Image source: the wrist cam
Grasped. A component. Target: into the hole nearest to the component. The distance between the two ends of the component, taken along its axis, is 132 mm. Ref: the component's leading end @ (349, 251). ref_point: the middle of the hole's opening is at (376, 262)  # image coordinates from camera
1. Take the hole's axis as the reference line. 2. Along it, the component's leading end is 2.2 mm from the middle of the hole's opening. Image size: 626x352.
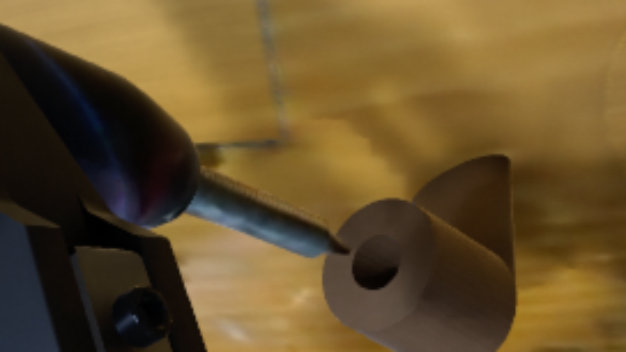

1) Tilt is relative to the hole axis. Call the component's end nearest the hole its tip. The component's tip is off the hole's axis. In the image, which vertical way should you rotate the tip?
Down
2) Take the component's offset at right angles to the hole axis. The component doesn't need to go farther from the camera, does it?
No, it doesn't.
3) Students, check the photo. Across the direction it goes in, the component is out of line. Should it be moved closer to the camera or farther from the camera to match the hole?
Closer
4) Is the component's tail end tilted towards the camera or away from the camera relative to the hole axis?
Towards
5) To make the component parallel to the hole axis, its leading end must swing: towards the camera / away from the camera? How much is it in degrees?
5° towards
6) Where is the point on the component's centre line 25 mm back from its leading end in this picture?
(239, 208)
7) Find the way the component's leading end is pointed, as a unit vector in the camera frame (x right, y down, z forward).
[0.76, 0.34, 0.55]
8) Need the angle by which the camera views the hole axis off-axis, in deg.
44
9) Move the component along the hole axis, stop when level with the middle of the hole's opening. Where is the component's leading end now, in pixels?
(358, 256)
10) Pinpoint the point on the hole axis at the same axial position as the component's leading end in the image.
(367, 257)
